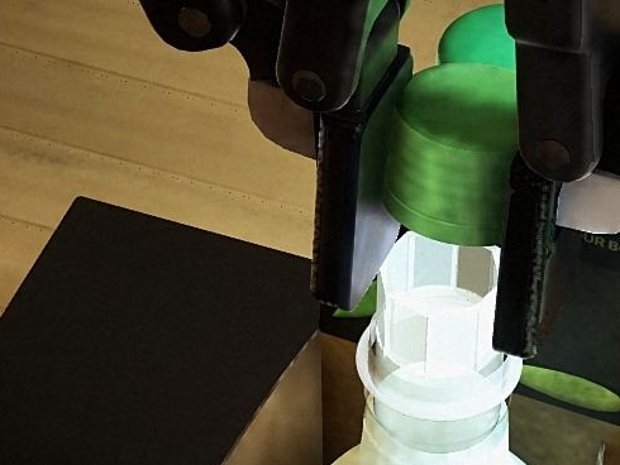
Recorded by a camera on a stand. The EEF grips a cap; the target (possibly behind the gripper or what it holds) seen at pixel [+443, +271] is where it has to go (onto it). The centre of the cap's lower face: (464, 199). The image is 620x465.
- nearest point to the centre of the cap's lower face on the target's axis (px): (447, 202)
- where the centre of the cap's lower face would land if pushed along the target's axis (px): (460, 267)
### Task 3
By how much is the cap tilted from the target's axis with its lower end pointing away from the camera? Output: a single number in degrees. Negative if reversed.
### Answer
-10
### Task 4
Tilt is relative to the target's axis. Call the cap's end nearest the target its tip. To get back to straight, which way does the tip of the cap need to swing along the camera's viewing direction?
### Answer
Away from the camera
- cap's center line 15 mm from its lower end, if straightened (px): (468, 126)
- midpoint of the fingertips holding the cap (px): (443, 294)
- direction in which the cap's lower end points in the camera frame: [-0.10, 0.81, 0.58]
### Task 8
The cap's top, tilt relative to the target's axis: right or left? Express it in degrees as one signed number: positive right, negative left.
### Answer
4
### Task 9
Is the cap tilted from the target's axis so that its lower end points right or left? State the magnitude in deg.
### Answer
left, 4°
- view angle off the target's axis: 45°
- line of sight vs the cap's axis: 57°
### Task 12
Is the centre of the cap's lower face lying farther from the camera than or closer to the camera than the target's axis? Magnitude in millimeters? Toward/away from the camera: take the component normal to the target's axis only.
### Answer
farther, 1.0 mm
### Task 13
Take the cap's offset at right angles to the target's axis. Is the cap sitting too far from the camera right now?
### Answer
Yes
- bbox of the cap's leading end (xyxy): [380, 152, 548, 247]
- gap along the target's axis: 14.7 mm
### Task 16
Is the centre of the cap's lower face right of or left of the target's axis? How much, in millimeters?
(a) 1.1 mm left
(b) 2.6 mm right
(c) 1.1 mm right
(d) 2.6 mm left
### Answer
b
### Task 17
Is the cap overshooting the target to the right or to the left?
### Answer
right
